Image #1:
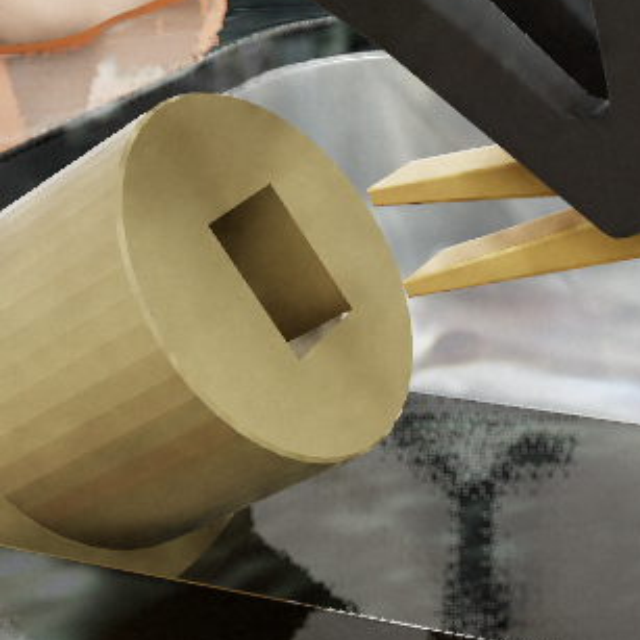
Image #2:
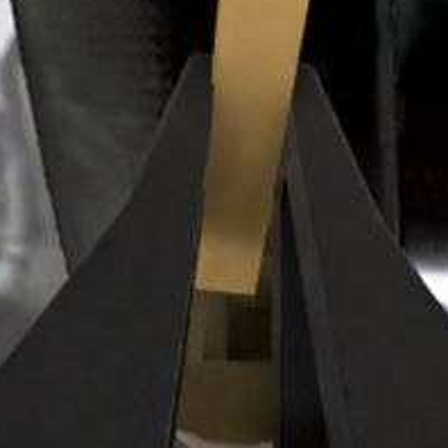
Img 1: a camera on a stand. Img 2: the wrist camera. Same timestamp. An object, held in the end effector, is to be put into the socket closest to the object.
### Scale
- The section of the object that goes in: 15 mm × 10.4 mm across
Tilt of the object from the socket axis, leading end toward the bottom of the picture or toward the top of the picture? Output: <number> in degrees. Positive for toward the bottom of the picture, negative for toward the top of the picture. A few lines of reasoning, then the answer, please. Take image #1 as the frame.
Leading end at (409, 228)
20 mm back along its center line: (538, 205)
If it were straight, that would be at (534, 161)
The difference has a component of 40.4 px toward the bottom of the picture
At about 8.25 px/mm, that's 40.4 / 8.25 = 4.9 mm
Its tail end leans asin(4.9 / 20) = 14° that way, so its leading end points toward the top of the picture
Answer: -14

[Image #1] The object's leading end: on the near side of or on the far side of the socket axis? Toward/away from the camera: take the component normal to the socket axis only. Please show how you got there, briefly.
Image #1: leading end at (409, 228), socket at (284, 269)
Image #2: leading end at (226, 254), socket at (248, 307)
Let g be the gap along the axis, d the offset away from image #1's camera, and s the offset downward in image #1
s ≈ 3.3 mm
In image #1 it looks 16.4 mm out along the axis: 0.8 g + 0.59 d - 0.01 s = 16.4
In image #2 it looks -0.7 mm across the axis (right is positive): -0.9 d + 0.44 s = -0.7
Solving: g = 18.8 mm, d = 2.4 mm
Answer: Far side

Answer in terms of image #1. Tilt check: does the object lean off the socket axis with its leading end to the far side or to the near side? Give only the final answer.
Far side
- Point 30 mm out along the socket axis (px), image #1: (458, 171)
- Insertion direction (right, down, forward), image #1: [-0.80, 0.41, 0.43]
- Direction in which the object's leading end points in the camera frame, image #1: [-0.83, 0.14, 0.54]
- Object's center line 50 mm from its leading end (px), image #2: (256, 41)
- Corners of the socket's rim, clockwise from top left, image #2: (208, 255), (293, 255), (291, 361), (202, 359)
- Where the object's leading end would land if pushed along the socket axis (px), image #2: (238, 289)
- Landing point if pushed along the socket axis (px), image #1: (305, 285)

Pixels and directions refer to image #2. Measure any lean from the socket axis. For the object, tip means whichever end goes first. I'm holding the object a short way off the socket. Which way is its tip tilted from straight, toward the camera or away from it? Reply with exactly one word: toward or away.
toward
